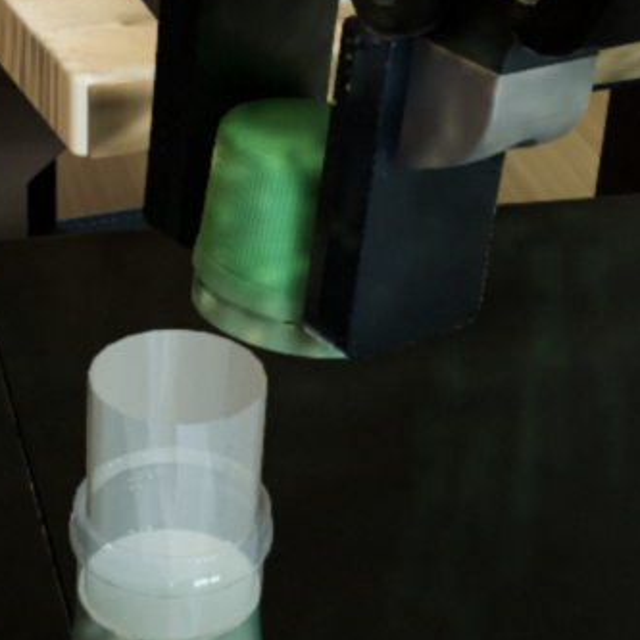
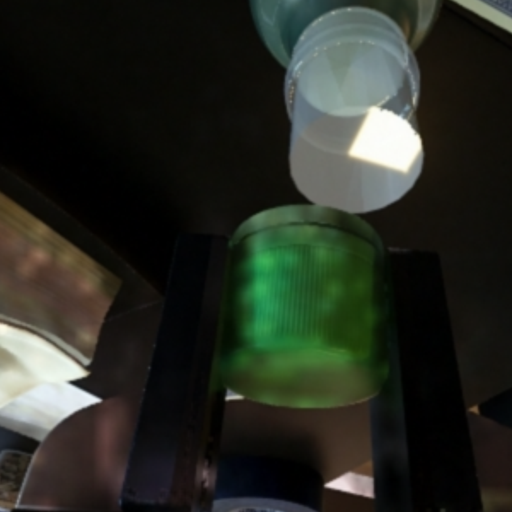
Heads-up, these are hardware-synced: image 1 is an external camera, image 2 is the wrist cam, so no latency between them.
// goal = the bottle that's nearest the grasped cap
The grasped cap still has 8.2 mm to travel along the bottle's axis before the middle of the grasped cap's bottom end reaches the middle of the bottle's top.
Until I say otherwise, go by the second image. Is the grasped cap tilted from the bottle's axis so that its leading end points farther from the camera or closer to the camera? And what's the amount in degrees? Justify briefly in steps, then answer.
If it were straight, the grasped cap would be seen about 47° from end-on
It's seen about 55° from end-on
Its back end leans 55 - 47 = 8° farther from the camera, so its leading end points closer to the camera
Answer: 8 degrees closer

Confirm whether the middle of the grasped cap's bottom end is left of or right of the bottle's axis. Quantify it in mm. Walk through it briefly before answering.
Leading end at (306, 252), bottle at (355, 165)
Gap along the axis ≈ 8.2 mm
Pushed straight on, it lands at (307, 217)
Its miss has a component of 49.1 px left
Scale that way ≈ 6.03 px/mm
Offset = 49.1 / 6.03 = 8.1 mm
Answer: 8.1 mm left

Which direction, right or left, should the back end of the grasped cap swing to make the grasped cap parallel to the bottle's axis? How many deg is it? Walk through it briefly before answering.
Leading end at (306, 252)
20 mm back along its center line: (301, 366)
If it were straight, that would be at (302, 357)
The difference has a component of 2.4 px left
At about 7.05 px/mm, that's 2.4 / 7.05 = 0.3 mm
Its back end leans asin(0.3 / 20) = 1° that way, so its leading end points right
Answer: 1 degree right

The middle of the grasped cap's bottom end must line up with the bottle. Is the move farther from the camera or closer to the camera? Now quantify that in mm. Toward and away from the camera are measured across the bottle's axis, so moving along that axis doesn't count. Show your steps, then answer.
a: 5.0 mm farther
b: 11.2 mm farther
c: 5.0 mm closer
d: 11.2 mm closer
The second image: leading end at (306, 252), bottle at (355, 165)
The first image: leading end at (296, 310), bottle at (177, 374)
Let g be the gap along the axis, d the offset away from the second image's camera, and s the offset to the right in the second image
s ≈ -8.1 mm
In the second image it looks 13.2 mm out along the axis: 0.61 g + 0.79 d + 0.06 s = 13.2
In the first image it looks 13.6 mm across the axis (right is positive): 0.7 d - 0.71 s = 13.6
Solving: g = 7.9 mm, d = 11.2 mm
Answer: d
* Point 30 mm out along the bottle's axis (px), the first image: (186, 147)
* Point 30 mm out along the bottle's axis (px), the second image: (366, 322)
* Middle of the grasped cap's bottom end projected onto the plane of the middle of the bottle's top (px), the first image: (292, 368)
